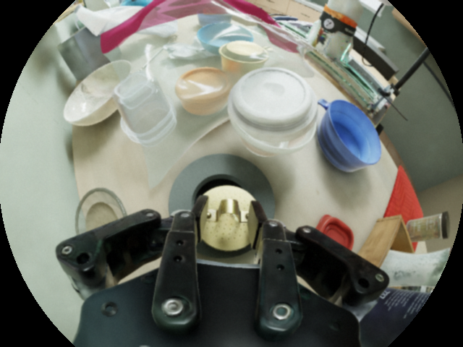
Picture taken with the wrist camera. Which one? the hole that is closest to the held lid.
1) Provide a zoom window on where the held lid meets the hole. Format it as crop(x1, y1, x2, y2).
crop(170, 120, 310, 260)
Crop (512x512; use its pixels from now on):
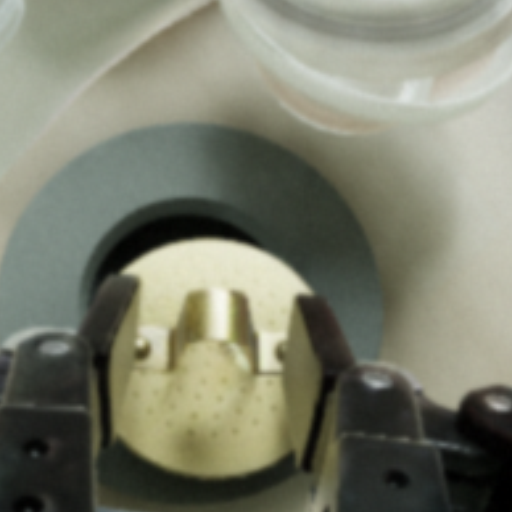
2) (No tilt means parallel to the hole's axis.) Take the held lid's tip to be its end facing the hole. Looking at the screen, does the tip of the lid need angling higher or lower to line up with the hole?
Higher
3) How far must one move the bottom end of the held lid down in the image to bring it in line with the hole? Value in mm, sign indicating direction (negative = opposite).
-14.6
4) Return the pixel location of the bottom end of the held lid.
(211, 355)
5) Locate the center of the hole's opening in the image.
(189, 304)
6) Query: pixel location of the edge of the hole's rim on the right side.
(301, 305)
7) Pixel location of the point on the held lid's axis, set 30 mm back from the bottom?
(222, 309)
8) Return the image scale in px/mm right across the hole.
3.8
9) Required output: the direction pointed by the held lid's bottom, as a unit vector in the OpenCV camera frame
[-0.09, 0.53, 0.85]
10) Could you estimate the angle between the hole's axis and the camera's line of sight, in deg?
8.7°
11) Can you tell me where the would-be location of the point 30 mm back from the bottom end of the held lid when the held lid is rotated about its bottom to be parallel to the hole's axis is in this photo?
(220, 344)
